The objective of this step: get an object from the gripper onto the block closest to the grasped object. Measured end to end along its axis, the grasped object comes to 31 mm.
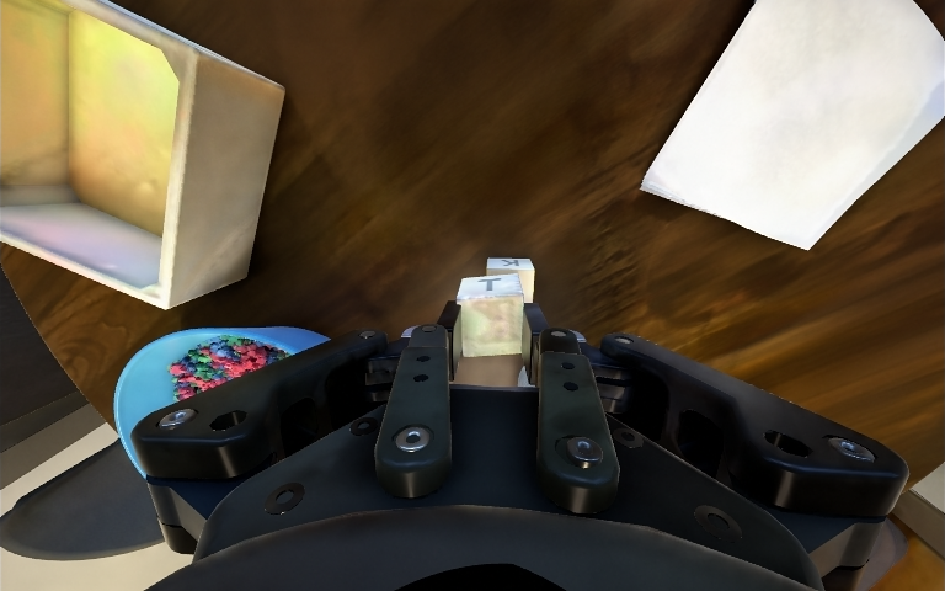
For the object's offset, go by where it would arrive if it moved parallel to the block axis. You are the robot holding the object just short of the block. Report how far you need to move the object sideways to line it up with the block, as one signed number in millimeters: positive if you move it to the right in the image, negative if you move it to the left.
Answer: +10 mm
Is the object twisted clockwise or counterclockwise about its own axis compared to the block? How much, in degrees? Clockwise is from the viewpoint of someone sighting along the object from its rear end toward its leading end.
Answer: 6.2° counterclockwise
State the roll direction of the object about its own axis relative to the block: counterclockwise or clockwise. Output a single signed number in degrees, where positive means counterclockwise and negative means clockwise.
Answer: 6.2
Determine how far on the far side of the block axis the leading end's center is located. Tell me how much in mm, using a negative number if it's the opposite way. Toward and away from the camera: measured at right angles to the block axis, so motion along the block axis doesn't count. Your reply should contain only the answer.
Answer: -4
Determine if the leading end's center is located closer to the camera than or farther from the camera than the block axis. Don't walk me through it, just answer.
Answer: Closer
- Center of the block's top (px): (509, 291)
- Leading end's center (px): (492, 301)
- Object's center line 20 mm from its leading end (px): (492, 316)
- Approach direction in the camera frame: [0.06, -0.33, 0.94]
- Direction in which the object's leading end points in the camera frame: [0.06, -0.34, 0.94]
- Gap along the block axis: 27 mm
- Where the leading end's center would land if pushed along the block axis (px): (492, 286)
